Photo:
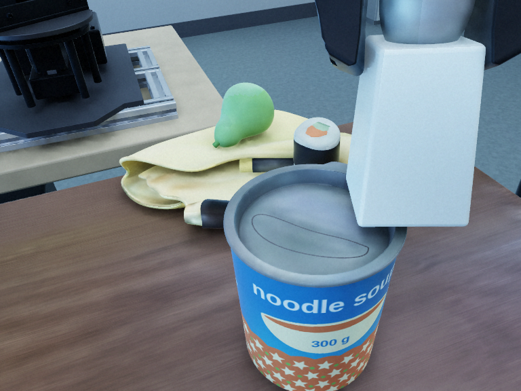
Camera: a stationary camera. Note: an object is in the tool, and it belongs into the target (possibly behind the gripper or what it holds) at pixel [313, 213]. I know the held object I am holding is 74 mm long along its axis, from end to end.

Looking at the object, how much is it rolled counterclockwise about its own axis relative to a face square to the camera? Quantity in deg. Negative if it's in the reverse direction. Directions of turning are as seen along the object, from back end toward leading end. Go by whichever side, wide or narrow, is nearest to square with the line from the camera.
16
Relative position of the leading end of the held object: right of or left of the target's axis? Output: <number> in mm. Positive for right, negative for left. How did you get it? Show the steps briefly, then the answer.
Leading end at [400, 200], target at [313, 213]
Gap along the axis ≈ 4.4 mm
Pushed straight in, it lands at [398, 210]
Its miss has a component of 84.0 px right
Scale that way ≈ 2.79 px/mm
Offset = 84.0 / 2.79 = 30.1 mm
Answer: 30.1
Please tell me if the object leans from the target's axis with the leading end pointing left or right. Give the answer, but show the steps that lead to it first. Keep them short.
Leading end at [400, 200]
50 mm back along its center line: [418, 56]
If it were straight, that would be at [427, 64]
The difference has a component of 7.2 px left
At about 3.6 px/mm, that's 7.2 / 3.6 = 2.0 mm
Its back end leans asin(2.0 / 50) = 2° that way, so its leading end points right
Answer: right
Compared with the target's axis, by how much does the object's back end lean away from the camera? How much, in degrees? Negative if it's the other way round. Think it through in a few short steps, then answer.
If it were straight, the object would be seen about 52° from end-on
It's seen about 62° from end-on
Its back end leans 62 - 52 = 10° away from the camera, so its leading end points toward the camera
Answer: 10
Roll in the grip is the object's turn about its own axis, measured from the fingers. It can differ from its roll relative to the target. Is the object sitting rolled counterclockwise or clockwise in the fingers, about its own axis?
counterclockwise
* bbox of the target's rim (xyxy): [234, 168, 394, 274]
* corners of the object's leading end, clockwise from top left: [345, 179], [434, 177], [469, 228], [357, 228]
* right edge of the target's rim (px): [395, 223]
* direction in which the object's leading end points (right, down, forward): [0.05, 0.88, 0.47]
